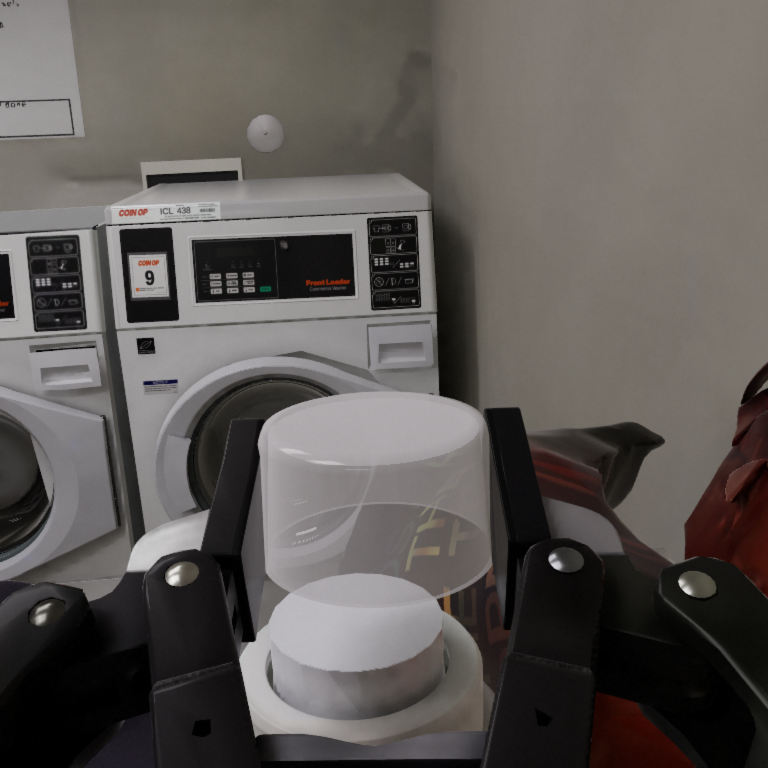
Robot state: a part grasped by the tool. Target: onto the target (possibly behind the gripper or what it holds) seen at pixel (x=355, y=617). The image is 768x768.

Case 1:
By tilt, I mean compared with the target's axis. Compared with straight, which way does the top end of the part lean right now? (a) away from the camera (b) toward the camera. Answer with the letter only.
a
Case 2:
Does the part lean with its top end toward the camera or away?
away
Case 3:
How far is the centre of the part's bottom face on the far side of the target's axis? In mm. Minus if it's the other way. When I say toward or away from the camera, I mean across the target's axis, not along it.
-21.6
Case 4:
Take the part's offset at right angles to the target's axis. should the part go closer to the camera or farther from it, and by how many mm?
farther from the camera, 21.6 mm
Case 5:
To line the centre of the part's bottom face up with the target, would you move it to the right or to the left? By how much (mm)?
5.7 mm left
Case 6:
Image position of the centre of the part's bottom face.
[379, 548]
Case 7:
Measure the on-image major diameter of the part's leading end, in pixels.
234
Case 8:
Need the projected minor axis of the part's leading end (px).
105
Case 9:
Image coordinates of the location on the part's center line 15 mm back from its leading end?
[376, 477]
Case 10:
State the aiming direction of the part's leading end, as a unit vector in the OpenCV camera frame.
[0.04, 0.97, 0.26]
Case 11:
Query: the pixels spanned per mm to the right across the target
4.3
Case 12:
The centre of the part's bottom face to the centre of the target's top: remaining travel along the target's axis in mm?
29.1 mm
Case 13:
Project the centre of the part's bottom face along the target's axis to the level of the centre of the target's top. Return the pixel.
[384, 674]
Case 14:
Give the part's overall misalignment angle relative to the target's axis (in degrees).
3
